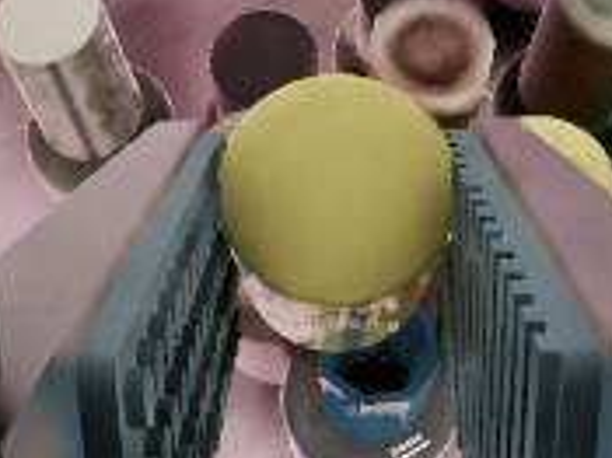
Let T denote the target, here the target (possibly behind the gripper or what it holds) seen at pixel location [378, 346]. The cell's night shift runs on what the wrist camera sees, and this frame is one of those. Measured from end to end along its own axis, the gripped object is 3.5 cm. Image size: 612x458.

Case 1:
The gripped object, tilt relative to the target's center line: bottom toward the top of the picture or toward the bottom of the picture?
Up
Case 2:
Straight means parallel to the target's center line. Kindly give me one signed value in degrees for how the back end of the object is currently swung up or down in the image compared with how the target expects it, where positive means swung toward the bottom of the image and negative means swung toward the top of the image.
+7°
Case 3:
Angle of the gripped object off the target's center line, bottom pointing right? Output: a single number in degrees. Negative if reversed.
0
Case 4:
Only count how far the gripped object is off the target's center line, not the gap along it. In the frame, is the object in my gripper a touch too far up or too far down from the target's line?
up
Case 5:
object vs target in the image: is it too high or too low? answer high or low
high
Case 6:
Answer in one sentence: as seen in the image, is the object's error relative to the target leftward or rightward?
Its error is leftward.
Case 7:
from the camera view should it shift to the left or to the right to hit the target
to the right
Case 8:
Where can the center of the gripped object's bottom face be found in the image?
(335, 260)
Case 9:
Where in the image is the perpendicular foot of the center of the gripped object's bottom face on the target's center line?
(383, 306)
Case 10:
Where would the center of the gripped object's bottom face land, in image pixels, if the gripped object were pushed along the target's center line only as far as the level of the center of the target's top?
(336, 305)
